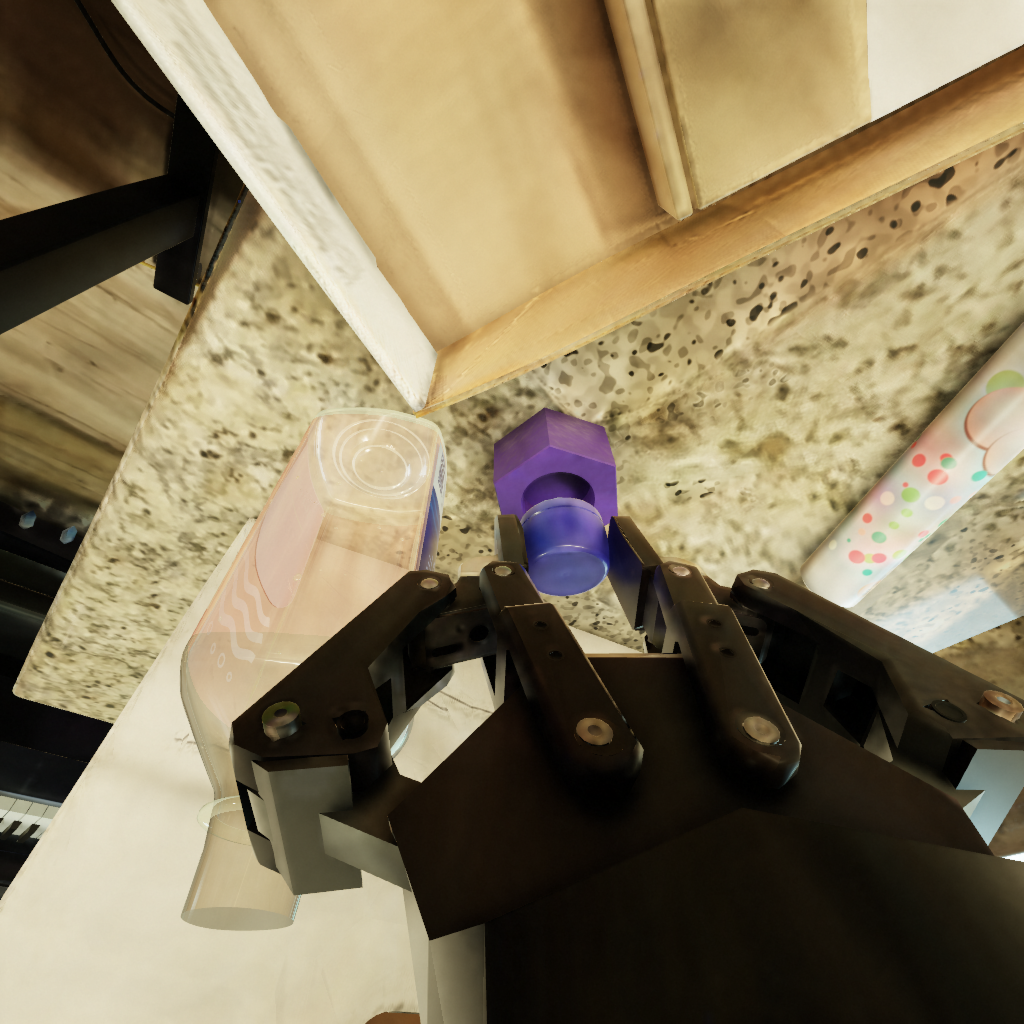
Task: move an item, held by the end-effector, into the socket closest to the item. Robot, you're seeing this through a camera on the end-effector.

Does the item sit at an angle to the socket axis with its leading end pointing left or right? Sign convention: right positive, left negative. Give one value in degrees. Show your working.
Leading end at (560, 525)
20 mm back along its center line: (566, 570)
If it were straight, that would be at (565, 565)
The difference has a component of 0.1 px left
At about 3.03 px/mm, that's 0.1 / 3.03 = 0.0 mm
Its back end leans asin(0.0 / 20) = 0° that way
Final answer: 0

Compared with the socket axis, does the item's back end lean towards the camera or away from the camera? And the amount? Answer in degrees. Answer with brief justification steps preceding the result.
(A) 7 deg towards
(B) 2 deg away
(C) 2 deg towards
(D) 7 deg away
If it were straight, the item would be seen about 42° from end-on
It's seen about 49° from end-on
Its back end leans 49 - 42 = 7° away from the camera, so its leading end points towards the camera
Final answer: D

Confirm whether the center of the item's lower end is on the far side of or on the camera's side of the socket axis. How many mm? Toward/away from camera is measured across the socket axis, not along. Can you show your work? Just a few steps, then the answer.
Leading end at (560, 525), socket at (557, 502)
Gap along the axis ≈ 36.4 mm
Pushed straight in, it lands at (552, 466)
Its miss has a component of 36.2 px towards the camera
Scale that way ≈ 1.85 px/mm
Offset = 36.2 / 1.85 = 19.6 mm
Final answer: 19.6 mm to the camera's side

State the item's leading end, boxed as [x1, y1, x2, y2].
[518, 496, 601, 550]

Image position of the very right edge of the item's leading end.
(601, 519)

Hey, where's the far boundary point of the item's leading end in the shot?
(563, 550)

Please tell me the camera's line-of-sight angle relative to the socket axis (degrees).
40

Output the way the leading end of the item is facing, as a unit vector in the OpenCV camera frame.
[-0.04, -0.74, 0.68]
